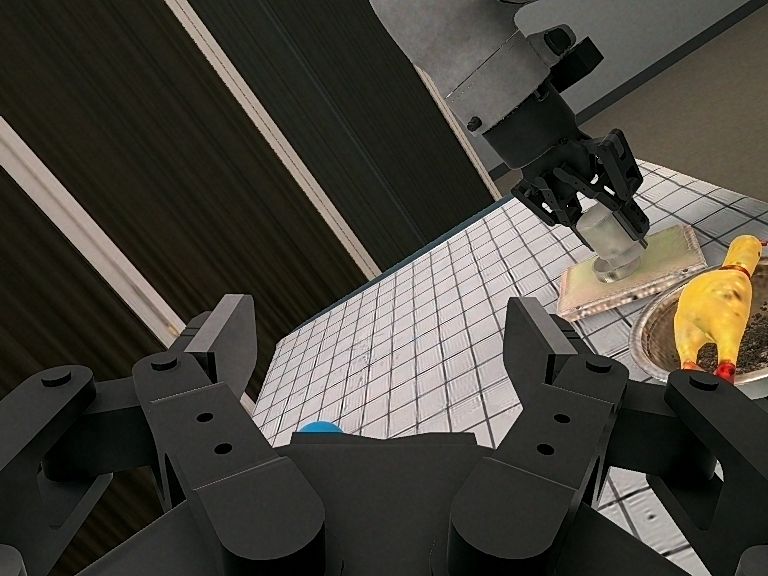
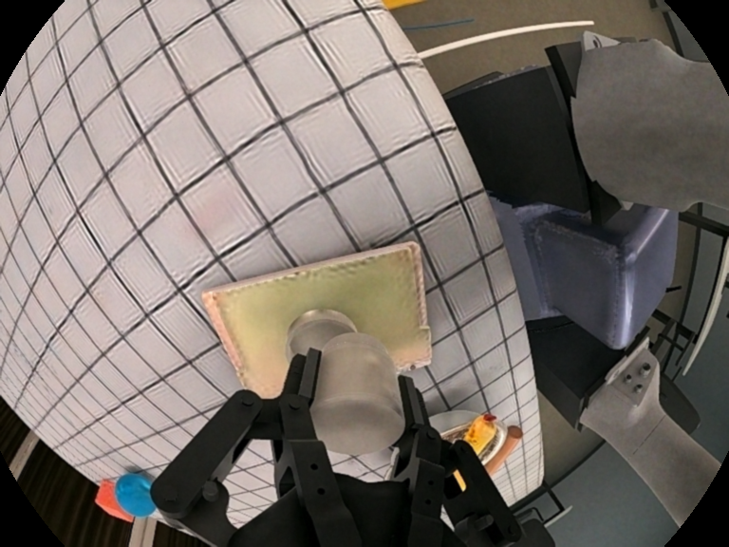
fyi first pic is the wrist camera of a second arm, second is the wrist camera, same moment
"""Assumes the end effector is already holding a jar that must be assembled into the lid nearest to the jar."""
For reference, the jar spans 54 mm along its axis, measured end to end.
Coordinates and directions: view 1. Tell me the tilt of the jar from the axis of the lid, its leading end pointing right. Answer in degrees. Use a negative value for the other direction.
10

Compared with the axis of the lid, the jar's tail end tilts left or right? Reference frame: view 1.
Left

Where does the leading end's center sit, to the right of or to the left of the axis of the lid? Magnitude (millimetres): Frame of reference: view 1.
15.4 mm right

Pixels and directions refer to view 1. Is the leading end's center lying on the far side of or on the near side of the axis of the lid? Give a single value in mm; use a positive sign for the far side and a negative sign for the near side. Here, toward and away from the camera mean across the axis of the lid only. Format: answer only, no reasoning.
-10.9

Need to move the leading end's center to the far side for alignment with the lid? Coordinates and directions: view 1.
Yes

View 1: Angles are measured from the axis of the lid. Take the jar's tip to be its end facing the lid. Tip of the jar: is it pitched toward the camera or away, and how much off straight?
Toward, 3°
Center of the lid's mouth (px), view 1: (613, 259)
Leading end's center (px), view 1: (628, 252)
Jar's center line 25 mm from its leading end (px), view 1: (613, 234)
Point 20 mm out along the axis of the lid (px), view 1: (605, 243)
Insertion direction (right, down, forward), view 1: [0.56, 0.77, 0.30]
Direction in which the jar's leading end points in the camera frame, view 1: [0.68, 0.71, 0.19]
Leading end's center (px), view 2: (354, 360)
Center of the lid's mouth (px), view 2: (323, 351)
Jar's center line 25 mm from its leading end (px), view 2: (354, 389)
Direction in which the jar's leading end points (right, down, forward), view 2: [-0.03, -0.38, 0.93]
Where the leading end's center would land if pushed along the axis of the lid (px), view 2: (353, 355)
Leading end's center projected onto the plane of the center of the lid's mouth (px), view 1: (630, 256)

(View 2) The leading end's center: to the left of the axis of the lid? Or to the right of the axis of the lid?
Right
